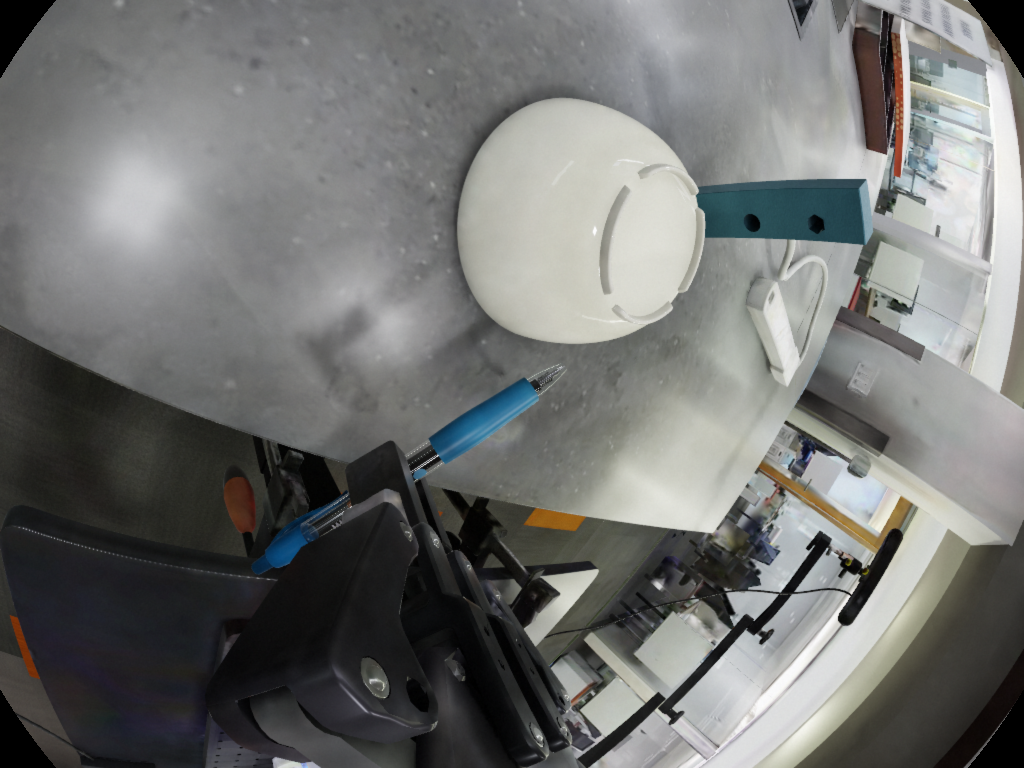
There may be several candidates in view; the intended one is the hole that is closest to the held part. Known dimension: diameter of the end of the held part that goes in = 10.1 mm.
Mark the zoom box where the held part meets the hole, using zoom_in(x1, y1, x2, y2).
zoom_in(370, 60, 840, 530)
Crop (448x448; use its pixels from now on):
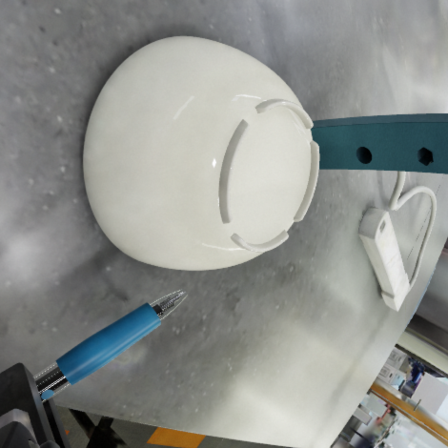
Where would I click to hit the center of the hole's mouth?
[364, 155]
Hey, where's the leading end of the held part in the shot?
[184, 292]
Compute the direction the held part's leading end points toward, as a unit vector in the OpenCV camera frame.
[0.83, -0.54, 0.15]
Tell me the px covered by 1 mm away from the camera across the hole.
1.3
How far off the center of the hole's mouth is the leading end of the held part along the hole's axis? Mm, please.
147 mm
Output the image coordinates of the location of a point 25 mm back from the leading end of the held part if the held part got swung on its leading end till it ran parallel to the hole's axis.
[133, 329]
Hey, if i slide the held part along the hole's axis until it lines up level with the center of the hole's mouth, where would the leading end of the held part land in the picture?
[362, 162]
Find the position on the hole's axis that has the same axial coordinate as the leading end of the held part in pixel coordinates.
[183, 283]
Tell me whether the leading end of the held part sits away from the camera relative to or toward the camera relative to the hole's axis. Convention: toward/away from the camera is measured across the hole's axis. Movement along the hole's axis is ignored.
Away
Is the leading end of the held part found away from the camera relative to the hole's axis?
Yes
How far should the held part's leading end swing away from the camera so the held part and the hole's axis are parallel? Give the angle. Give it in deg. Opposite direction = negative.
9
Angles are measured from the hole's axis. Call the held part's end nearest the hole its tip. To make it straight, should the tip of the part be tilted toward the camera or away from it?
The tip should be tilted 9° away from the camera.
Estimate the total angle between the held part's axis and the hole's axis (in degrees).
9 degrees
